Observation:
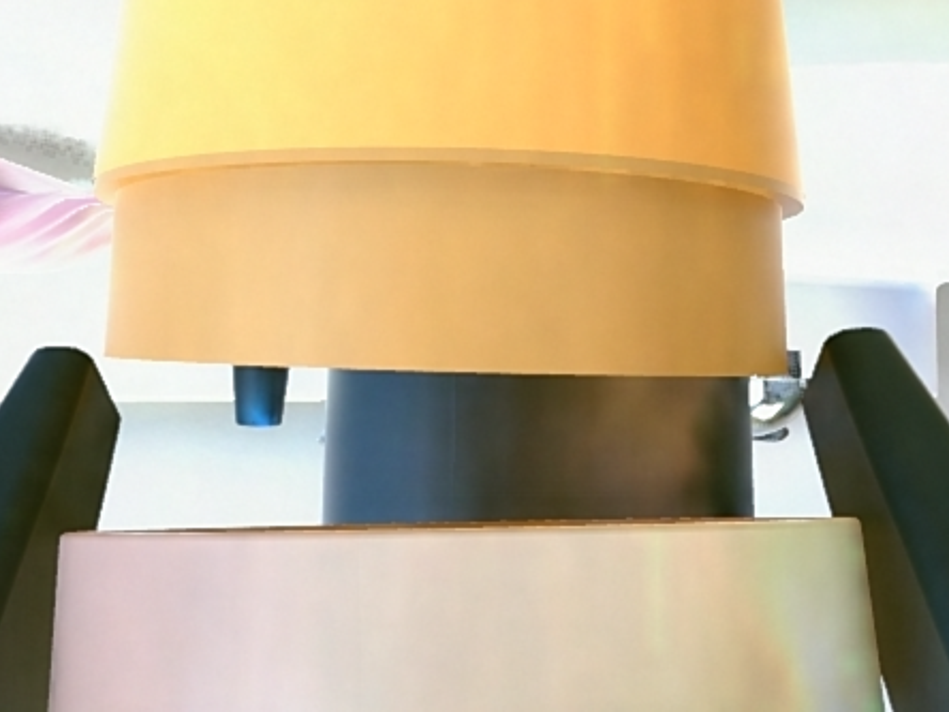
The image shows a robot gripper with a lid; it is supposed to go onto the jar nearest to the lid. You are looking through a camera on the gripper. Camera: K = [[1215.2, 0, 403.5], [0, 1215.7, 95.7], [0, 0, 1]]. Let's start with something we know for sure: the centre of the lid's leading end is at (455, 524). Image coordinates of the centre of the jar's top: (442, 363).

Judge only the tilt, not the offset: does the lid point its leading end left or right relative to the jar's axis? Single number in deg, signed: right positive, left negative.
-2.8
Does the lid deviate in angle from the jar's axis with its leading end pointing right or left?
Left
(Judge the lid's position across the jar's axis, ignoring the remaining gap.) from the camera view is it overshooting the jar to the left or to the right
to the right
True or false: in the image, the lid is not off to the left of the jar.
True
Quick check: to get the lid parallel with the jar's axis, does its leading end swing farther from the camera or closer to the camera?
Closer
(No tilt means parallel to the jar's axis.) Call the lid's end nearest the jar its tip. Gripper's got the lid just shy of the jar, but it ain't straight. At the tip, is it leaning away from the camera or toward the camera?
Away
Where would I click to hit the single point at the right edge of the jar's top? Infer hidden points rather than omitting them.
(779, 372)
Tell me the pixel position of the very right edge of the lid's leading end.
(840, 517)
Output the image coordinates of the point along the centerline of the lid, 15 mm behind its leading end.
(461, 700)
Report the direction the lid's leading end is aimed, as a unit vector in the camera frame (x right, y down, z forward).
[-0.02, -0.95, 0.33]
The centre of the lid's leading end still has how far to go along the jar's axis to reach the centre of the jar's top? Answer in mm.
15 mm
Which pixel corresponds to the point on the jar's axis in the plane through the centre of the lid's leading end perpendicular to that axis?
(439, 520)
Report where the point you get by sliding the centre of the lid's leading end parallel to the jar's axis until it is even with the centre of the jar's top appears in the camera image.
(458, 364)
